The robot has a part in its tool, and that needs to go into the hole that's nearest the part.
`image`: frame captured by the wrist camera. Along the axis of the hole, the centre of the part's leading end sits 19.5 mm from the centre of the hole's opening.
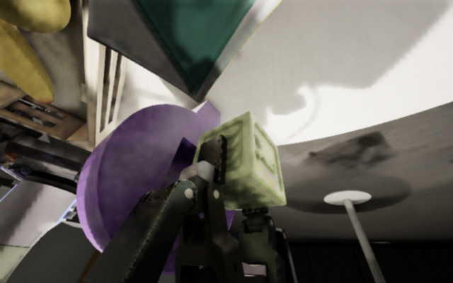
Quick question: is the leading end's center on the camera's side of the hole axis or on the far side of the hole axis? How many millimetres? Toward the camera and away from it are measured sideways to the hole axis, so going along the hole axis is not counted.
far side, 5 mm
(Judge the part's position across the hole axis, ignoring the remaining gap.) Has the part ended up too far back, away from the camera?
Yes
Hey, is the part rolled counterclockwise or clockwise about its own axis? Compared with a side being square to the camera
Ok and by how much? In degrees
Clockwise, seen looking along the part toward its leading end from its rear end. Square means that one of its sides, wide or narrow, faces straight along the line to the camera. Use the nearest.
clockwise, 35.2°
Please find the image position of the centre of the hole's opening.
(195, 173)
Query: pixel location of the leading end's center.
(213, 172)
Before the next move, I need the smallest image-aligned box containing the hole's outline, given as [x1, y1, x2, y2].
[159, 136, 217, 211]
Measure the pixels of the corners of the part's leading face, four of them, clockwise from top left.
(199, 134), (232, 161), (228, 211), (183, 190)
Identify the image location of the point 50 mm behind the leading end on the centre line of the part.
(263, 158)
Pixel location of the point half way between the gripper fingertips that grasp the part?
(235, 157)
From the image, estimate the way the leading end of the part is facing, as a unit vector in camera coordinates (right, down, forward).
[-0.80, 0.32, 0.51]
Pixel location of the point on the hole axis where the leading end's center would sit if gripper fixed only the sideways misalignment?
(209, 169)
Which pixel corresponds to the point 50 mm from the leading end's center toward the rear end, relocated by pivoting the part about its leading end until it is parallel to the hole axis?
(263, 158)
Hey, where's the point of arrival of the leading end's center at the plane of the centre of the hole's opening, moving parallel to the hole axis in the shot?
(199, 176)
